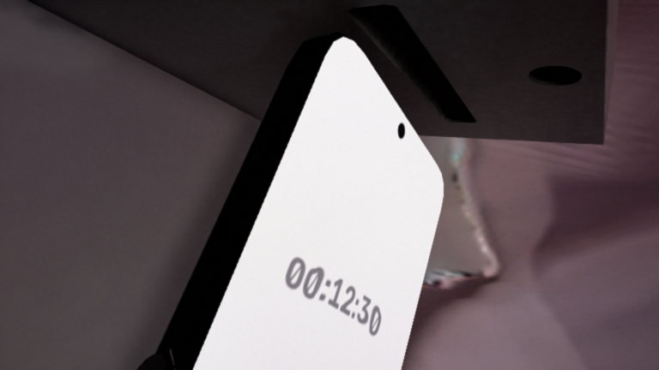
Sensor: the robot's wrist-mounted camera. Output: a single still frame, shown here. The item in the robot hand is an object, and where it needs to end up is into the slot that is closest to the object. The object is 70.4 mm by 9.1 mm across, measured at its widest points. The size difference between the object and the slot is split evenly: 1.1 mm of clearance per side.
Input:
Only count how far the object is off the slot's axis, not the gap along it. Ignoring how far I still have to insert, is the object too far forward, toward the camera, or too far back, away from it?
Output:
It's too far forward.
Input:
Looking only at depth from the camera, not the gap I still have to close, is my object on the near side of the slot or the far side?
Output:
It's on the near side.
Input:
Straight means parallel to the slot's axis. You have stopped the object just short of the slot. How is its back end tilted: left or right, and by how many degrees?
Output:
Left, 6°
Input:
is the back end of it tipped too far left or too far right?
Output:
left
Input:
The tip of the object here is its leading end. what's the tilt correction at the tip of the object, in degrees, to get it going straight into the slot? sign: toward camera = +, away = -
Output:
+17°
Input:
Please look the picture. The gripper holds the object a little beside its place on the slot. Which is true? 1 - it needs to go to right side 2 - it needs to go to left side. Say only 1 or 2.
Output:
1
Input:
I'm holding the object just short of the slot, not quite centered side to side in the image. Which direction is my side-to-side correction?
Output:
Rightward.
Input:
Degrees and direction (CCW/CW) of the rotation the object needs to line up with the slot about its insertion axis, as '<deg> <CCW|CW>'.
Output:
6 CW
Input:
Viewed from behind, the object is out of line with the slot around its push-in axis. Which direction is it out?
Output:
Counterclockwise
